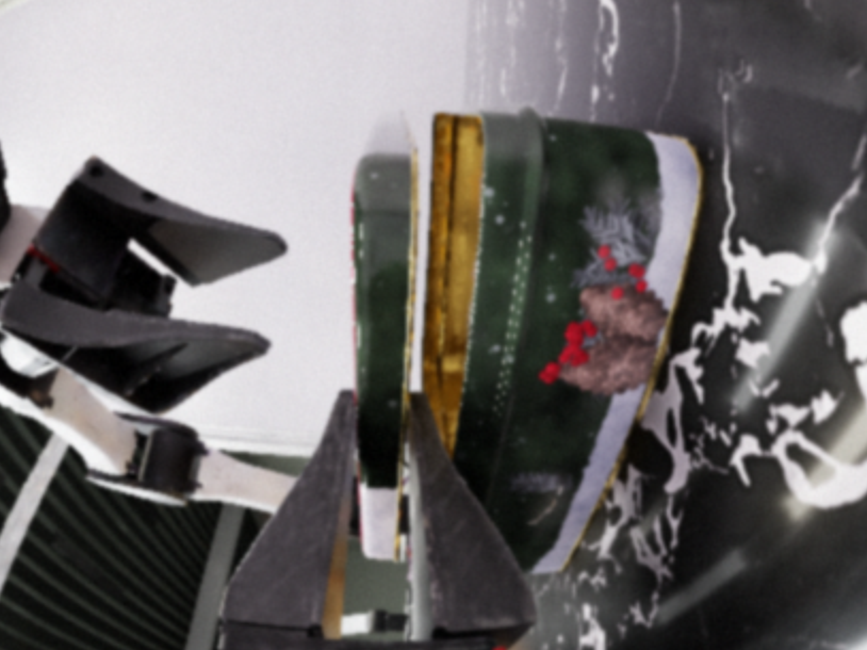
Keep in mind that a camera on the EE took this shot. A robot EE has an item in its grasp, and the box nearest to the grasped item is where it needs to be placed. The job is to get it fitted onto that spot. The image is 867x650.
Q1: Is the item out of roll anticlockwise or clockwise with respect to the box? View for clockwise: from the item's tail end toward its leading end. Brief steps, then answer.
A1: Across its leading end, its midline runs from (400, 441) to (410, 119)
Matched to the box, that would run from (400, 449) to (409, 118)
So it's rolled about 4° clockwise
Final answer: clockwise
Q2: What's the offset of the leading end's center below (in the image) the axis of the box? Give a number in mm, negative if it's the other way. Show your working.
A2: Leading end at (405, 311), box at (437, 307)
Gap along the axis ≈ 13.8 mm
Pushed straight on, it lands at (434, 312)
Its miss has a component of 5.3 px toward the bottom of the picture
Scale that way ≈ 2.19 px/mm
Offset = 5.3 / 2.19 = 2.4 mm
Final answer: 2.4
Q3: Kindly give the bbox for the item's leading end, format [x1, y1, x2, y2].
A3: [398, 106, 423, 576]
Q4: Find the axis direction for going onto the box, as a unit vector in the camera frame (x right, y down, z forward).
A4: [1.00, 0.03, -0.05]
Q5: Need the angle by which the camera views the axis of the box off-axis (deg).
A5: 85°
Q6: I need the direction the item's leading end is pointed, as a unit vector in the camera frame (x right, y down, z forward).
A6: [1.00, 0.02, -0.04]
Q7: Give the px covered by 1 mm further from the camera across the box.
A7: 0.2
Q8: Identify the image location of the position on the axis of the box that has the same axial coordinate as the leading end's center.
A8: (406, 306)
